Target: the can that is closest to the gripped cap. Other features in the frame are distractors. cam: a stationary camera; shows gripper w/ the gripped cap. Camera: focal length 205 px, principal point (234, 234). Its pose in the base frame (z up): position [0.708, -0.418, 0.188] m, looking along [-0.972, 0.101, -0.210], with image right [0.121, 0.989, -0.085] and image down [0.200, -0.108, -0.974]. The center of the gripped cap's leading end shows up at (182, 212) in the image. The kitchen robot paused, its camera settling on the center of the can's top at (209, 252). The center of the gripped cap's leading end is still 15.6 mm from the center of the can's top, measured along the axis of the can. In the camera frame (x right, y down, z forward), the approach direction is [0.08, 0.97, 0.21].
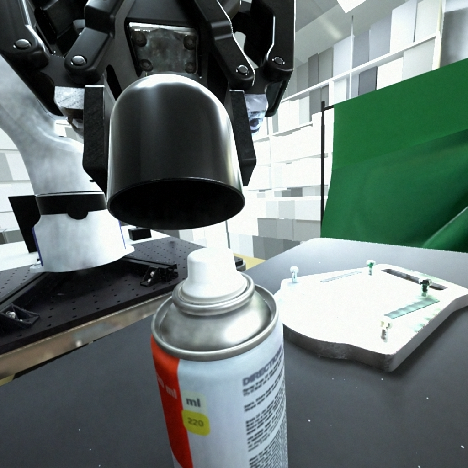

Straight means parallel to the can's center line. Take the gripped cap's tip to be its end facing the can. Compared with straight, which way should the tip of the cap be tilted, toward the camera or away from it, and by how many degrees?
Away from the camera, 26°
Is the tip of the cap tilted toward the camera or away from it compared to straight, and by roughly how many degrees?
Toward the camera, 26°
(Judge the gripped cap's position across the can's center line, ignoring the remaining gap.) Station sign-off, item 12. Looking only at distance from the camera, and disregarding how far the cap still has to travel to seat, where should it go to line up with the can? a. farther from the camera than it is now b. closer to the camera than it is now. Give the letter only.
b
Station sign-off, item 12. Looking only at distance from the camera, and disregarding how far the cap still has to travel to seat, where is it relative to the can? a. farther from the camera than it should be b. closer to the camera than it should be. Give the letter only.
a
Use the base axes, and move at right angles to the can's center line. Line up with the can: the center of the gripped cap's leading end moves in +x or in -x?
+x
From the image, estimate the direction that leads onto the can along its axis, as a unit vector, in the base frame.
[0.00, 0.00, -1.00]
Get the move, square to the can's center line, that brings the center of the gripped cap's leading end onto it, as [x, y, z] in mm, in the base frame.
[10.1, 9.7, 0.0]
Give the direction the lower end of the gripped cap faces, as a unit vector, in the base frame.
[0.44, 0.01, -0.90]
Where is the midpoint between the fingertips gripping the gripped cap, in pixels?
(179, 187)
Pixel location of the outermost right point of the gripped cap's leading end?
(244, 207)
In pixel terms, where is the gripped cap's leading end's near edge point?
(174, 178)
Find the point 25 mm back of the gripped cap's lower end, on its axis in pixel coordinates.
(177, 159)
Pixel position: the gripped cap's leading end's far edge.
(186, 229)
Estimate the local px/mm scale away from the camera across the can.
0.8
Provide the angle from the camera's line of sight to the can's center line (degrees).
73
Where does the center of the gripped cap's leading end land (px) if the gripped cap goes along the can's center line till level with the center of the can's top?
(187, 248)
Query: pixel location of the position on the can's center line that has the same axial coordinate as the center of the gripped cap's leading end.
(205, 212)
